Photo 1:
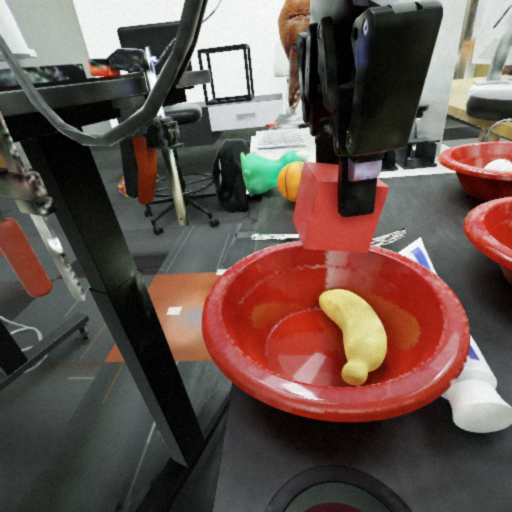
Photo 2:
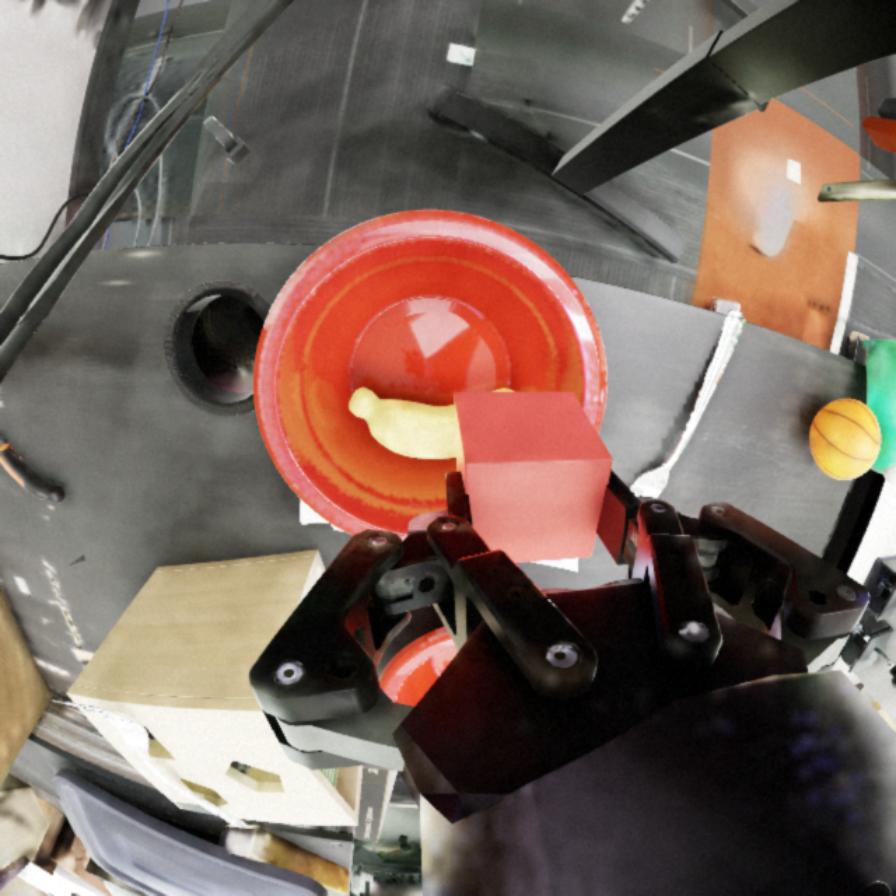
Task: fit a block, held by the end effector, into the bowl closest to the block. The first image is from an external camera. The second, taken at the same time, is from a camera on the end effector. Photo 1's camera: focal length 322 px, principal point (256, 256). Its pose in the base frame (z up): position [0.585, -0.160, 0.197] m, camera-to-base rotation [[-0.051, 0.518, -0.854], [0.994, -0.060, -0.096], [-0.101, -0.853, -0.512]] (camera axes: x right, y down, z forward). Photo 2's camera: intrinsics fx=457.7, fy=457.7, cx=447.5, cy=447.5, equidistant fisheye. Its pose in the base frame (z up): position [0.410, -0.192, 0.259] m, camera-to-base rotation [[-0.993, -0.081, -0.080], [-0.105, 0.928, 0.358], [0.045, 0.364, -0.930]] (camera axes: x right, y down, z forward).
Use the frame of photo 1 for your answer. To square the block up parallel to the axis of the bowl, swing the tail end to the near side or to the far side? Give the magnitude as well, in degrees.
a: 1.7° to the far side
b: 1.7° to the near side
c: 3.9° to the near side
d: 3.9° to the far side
c

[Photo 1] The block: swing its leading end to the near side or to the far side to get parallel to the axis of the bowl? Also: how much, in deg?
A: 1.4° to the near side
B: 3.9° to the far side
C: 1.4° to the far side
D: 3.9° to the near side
B

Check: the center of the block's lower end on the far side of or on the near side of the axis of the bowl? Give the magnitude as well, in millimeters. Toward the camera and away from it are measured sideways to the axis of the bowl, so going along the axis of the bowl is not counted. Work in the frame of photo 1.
Far side, 35.0 mm

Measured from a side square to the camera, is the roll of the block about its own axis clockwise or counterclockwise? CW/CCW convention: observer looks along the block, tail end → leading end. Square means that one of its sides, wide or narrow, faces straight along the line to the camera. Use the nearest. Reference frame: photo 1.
Counterclockwise
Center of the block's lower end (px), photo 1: (327, 235)
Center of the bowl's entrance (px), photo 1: (326, 296)
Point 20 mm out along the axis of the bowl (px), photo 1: (326, 272)
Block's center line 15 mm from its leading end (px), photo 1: (332, 217)
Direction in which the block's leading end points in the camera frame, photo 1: [-0.14, 0.86, 0.49]
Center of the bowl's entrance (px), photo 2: (431, 401)
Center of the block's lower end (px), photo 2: (512, 439)
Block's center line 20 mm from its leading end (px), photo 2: (521, 468)
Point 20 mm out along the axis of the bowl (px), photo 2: (431, 414)
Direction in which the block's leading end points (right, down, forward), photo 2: [-0.05, -0.58, 0.82]
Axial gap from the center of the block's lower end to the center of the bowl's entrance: 29.7 mm
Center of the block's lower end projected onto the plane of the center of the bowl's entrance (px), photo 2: (501, 418)
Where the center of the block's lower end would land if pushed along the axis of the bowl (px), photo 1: (326, 268)
